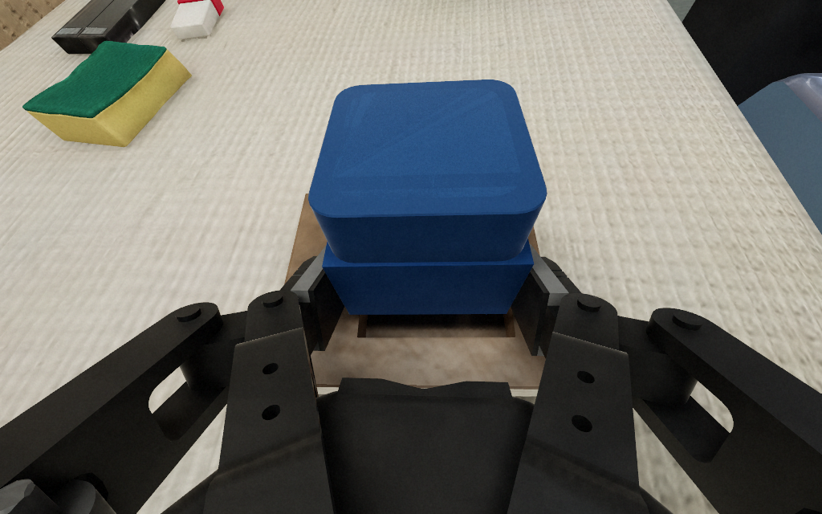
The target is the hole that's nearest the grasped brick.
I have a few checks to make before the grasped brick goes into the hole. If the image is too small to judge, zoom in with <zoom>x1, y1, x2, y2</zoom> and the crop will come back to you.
<zoom>320, 160, 620, 460</zoom>
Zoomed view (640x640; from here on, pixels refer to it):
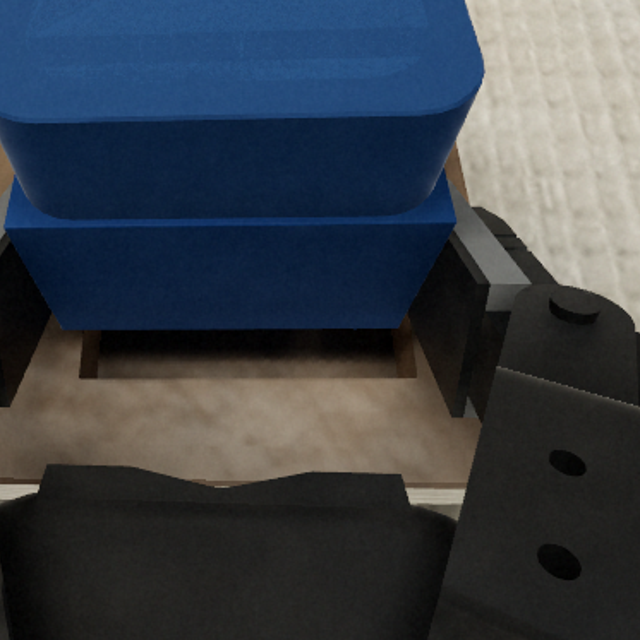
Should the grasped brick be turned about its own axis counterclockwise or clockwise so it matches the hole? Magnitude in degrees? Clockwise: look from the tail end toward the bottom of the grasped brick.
Clockwise, 0.2°
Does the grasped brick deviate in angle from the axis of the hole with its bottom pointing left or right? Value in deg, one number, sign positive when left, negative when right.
1.1
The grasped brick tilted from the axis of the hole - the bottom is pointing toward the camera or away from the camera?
Toward
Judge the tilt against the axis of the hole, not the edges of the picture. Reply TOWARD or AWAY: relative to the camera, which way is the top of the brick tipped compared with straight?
AWAY
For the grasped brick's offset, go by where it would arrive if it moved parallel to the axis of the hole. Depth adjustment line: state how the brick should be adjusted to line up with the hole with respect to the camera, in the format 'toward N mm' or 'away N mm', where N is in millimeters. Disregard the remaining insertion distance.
toward 7.2 mm
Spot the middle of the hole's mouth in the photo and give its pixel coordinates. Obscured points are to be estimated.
(242, 228)
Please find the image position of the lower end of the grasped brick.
(226, 190)
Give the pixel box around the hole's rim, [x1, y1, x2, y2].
[78, 103, 418, 379]
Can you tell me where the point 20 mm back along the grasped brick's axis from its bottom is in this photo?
(225, 129)
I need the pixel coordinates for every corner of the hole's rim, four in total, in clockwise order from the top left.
(105, 111), (377, 103), (418, 378), (78, 379)
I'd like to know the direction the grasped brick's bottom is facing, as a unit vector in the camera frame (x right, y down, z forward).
[0.05, 0.54, 0.84]
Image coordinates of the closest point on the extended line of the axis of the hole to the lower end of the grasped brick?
(242, 220)
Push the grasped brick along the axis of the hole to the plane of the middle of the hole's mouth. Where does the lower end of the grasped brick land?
(227, 198)
